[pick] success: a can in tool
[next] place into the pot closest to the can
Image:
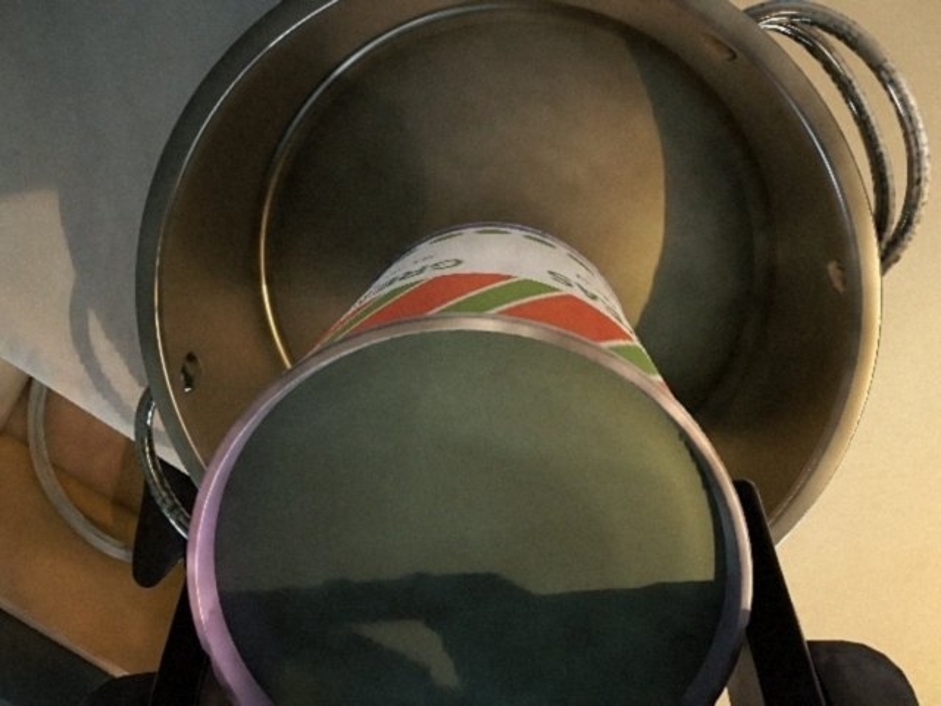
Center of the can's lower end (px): (489, 363)
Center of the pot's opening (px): (495, 340)
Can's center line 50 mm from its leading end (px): (482, 428)
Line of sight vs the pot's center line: 16.8 degrees
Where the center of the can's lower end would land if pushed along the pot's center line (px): (495, 338)
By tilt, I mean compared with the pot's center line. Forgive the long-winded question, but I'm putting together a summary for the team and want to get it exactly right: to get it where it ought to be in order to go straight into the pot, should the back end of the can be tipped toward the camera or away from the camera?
Away
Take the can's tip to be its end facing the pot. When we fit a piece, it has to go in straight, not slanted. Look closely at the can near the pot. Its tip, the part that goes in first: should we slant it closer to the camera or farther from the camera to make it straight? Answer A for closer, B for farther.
A
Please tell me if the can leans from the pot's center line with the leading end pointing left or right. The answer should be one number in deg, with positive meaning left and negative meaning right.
1.7
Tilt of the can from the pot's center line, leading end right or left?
Left
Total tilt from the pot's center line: 3.5 degrees
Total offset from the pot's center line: 0.06 cm
